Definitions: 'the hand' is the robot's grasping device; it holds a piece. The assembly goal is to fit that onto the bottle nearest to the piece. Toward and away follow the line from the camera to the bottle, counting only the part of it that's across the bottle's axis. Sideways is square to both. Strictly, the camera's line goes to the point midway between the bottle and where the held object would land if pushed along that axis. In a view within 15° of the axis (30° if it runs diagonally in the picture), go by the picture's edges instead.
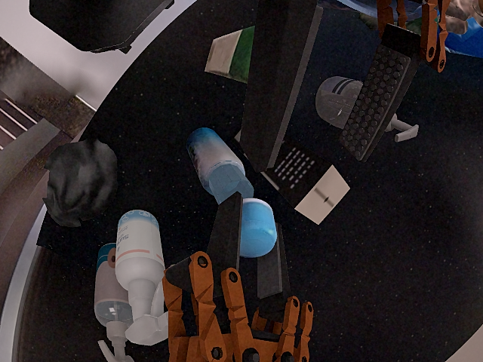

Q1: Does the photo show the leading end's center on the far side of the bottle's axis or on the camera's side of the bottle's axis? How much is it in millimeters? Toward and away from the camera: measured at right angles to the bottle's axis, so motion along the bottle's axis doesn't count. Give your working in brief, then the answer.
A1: Leading end at (249, 216), bottle at (236, 196)
Gap along the axis ≈ 15.3 mm
Pushed straight on, it lands at (242, 205)
Its miss has a component of 11.3 px away from the camera
Scale that way ≈ 0.86 px/mm
Offset = 11.3 / 0.86 = 13.1 mm
=> far side, 13.1 mm
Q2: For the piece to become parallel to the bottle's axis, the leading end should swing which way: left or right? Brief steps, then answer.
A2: Leading end at (249, 216)
30 mm back along its center line: (251, 244)
If it were straight, that would be at (266, 241)
The difference has a component of 13.4 px left
At about 1.38 px/mm, that's 13.4 / 1.38 = 9.7 mm
Its back end leans asin(9.7 / 30) = 19° that way, so its leading end points right
=> left
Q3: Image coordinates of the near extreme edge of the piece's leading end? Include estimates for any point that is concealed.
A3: (240, 199)
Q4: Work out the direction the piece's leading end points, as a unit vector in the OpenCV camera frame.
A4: [-0.02, -0.55, 0.83]
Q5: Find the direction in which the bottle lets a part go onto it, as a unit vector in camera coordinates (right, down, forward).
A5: [-0.37, -0.50, 0.79]
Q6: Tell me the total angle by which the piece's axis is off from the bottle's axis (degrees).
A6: 20°
